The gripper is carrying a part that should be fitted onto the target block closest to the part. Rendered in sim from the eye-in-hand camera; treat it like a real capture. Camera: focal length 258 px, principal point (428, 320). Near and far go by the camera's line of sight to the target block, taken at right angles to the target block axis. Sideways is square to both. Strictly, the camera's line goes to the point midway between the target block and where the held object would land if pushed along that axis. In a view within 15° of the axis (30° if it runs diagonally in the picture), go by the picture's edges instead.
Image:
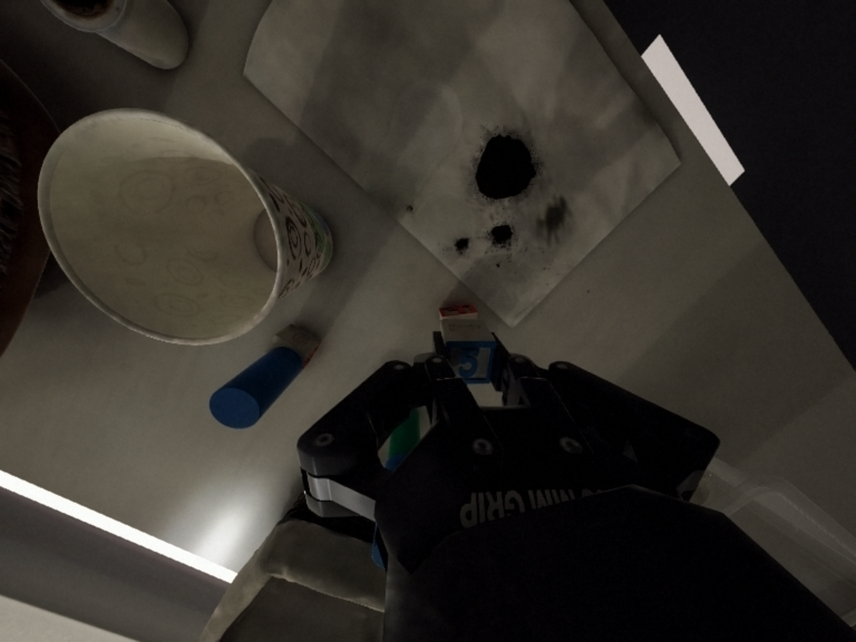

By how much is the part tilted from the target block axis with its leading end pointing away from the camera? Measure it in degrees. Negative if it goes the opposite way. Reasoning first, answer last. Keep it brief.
If it were straight, the part would be seen about 23° from end-on
It's seen about 30° from end-on
Its tail end leans 30 - 23 = 7° away from the camera, so its leading end points towards the camera
Final answer: -7

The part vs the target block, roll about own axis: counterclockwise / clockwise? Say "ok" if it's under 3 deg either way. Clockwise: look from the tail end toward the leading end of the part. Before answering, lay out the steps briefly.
Across its leading end, its midline runs from (439, 338) to (481, 338)
Matched to the target block, that would run from (439, 341) to (481, 336)
So it's rolled about 8° clockwise
Final answer: Clockwise

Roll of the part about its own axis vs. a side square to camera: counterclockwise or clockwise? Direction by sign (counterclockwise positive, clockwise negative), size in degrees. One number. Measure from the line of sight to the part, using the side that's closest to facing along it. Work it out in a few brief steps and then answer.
Across its leading end, its midline runs from (439, 338) to (481, 338)
Square to the camera, that would run from (440, 345) to (481, 332)
So it's rolled about 21° clockwise
Final answer: -21

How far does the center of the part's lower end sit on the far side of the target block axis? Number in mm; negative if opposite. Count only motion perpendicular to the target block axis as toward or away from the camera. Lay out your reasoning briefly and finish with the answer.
Leading end at (460, 338), target block at (461, 332)
Gap along the axis ≈ 29.8 mm
Pushed straight on, it lands at (454, 325)
Its miss has a component of 9.2 px towards the camera
Scale that way ≈ 1.17 px/mm
Offset = 9.2 / 1.17 = 7.9 mm
Final answer: -7.9
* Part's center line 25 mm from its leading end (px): (467, 358)
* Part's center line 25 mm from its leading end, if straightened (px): (467, 354)
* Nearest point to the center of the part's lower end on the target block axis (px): (468, 346)
